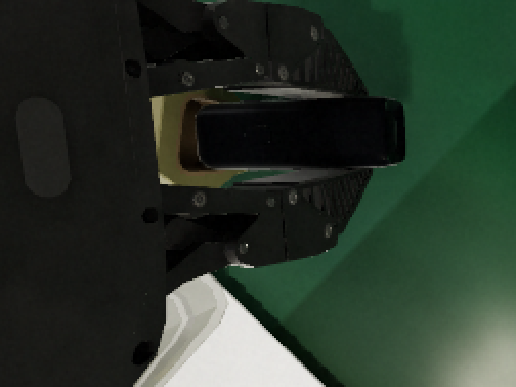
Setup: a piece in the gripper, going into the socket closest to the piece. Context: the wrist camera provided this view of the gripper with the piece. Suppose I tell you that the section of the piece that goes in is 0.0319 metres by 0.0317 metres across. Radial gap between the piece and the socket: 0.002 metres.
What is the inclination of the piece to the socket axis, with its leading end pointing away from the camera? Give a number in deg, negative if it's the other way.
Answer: 10
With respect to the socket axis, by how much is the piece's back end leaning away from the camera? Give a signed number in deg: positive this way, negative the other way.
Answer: -10
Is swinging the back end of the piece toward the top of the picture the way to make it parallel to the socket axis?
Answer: No
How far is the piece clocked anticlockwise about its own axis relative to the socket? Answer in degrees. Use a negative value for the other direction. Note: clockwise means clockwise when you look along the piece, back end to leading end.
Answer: 5
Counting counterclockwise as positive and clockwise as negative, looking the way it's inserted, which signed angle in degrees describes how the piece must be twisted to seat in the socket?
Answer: -5°
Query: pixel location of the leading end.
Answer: [218, 136]
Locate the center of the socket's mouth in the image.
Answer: [208, 136]
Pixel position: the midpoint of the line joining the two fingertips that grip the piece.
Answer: [344, 133]
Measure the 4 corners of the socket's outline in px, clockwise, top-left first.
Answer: [185, 94], [235, 106], [228, 170], [176, 171]
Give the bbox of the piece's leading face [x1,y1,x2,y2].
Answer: [190, 107, 242, 166]
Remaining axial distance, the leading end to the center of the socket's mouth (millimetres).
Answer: 5 mm
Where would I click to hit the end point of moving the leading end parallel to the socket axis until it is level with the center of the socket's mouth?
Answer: [209, 135]
